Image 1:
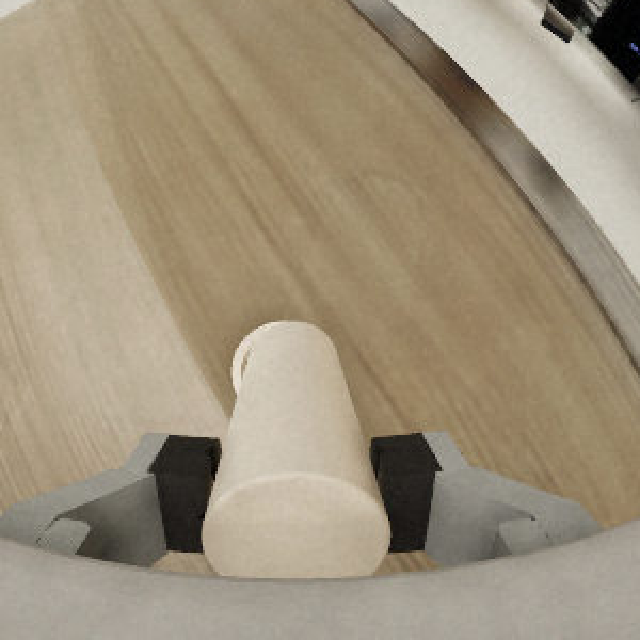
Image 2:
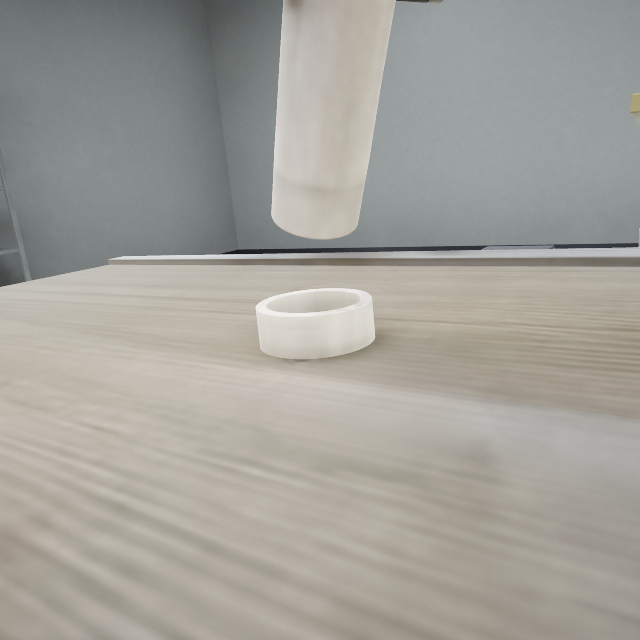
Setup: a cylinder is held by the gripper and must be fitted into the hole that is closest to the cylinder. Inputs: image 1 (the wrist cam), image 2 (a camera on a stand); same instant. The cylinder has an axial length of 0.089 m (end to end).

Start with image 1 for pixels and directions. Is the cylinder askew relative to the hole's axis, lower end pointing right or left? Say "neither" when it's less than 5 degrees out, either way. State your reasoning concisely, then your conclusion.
Lower end at (293, 363)
50 mm back along its center line: (293, 436)
If it were straight, that would be at (294, 343)
The difference has a component of 1.6 px left
At about 4.46 px/mm, that's 1.6 / 4.46 = 0.4 mm
Its top leans asin(0.4 / 50) = 0° that way
So: neither
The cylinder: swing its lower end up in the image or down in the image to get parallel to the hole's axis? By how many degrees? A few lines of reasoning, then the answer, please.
Lower end at (293, 363)
50 mm back along its center line: (293, 436)
If it were straight, that would be at (294, 343)
The difference has a component of 93.2 px down in the image
At about 4.37 px/mm, that's 93.2 / 4.37 = 21.3 mm
Its top leans asin(21.3 / 50) = 25° that way, so its lower end points up in the image
So: down, 25 degrees
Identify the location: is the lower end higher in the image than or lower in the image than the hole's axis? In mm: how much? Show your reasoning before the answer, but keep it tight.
Lower end at (293, 363), hole at (283, 371)
Gap along the axis ≈ 27.6 mm
Pushed straight in, it lands at (292, 369)
Its miss has a component of 2.1 px up in the image
Scale that way ≈ 2.53 px/mm
Offset = 2.1 / 2.53 = 0.8 mm
So: higher, 0.8 mm
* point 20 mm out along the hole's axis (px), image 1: (282, 367)
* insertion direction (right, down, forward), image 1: [0.00, 0.37, 0.93]
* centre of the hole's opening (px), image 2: (313, 301)
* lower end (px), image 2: (314, 218)
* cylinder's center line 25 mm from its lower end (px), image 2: (322, 144)
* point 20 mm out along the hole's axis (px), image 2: (308, 243)
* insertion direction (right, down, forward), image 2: [0.09, 0.96, 0.25]
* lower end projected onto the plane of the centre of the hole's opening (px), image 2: (322, 299)
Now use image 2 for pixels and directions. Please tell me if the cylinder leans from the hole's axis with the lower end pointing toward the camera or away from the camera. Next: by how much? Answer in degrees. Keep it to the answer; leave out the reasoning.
away, 23 degrees
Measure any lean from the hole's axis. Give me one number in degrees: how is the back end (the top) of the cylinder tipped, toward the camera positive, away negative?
+23°
